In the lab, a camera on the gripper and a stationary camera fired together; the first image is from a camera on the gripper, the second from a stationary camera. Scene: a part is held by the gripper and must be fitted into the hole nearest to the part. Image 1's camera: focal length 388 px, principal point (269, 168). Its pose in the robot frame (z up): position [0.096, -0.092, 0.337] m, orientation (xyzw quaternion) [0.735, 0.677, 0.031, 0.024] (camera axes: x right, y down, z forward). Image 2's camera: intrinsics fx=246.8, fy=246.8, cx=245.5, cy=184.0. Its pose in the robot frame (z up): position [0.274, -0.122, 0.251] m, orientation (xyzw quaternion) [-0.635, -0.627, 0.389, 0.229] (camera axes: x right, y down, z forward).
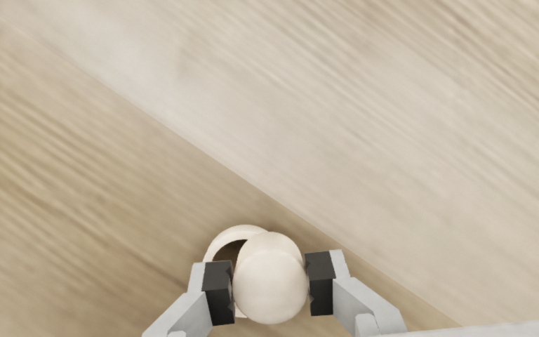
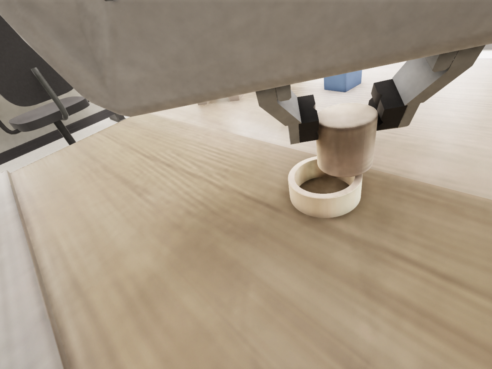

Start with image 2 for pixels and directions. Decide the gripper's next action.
Move the part 1.10 cm to the left and 0.76 cm nearer to the camera. Then slide it straight in.
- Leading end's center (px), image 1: (269, 263)
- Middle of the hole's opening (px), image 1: (244, 274)
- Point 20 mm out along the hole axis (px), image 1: (241, 292)
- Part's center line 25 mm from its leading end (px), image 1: (270, 284)
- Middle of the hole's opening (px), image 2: (323, 174)
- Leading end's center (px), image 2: (343, 162)
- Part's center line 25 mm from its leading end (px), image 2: (345, 121)
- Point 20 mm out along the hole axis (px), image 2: (322, 143)
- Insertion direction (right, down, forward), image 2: [0.21, 0.78, 0.59]
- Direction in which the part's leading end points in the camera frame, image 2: [0.21, 0.77, 0.60]
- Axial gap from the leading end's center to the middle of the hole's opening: 0.30 cm
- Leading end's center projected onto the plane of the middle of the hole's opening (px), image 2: (343, 166)
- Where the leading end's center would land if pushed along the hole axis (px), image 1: (269, 261)
